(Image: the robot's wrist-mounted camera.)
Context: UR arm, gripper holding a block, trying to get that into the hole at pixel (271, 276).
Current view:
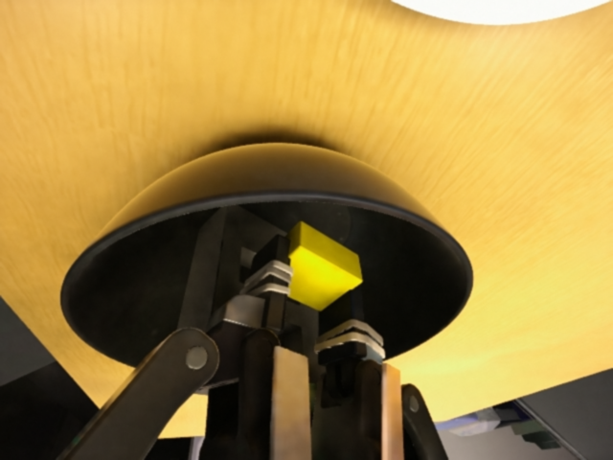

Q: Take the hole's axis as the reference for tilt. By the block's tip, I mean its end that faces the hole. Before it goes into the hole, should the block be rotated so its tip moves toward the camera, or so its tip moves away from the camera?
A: It should be rotated so its tip moves toward the camera.
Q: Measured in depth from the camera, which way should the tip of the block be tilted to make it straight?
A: Toward the camera
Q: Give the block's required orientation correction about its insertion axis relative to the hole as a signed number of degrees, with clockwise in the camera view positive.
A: -8°
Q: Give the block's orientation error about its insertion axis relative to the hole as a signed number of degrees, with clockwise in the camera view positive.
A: 8°
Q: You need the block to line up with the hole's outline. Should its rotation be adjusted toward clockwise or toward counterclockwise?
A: It should be adjusted toward counterclockwise.
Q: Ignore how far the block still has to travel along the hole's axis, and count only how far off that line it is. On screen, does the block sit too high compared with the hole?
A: No
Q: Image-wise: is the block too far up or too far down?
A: Too far down
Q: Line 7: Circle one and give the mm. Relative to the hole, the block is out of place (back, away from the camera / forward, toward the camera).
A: Forward, toward the camera, 8.2 mm
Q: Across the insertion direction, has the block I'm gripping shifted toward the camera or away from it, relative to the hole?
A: It has shifted toward the camera.
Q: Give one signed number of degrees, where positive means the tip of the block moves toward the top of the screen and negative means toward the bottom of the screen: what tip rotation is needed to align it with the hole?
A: 6
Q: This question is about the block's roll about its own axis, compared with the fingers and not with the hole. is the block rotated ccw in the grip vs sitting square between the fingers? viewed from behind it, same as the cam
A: no
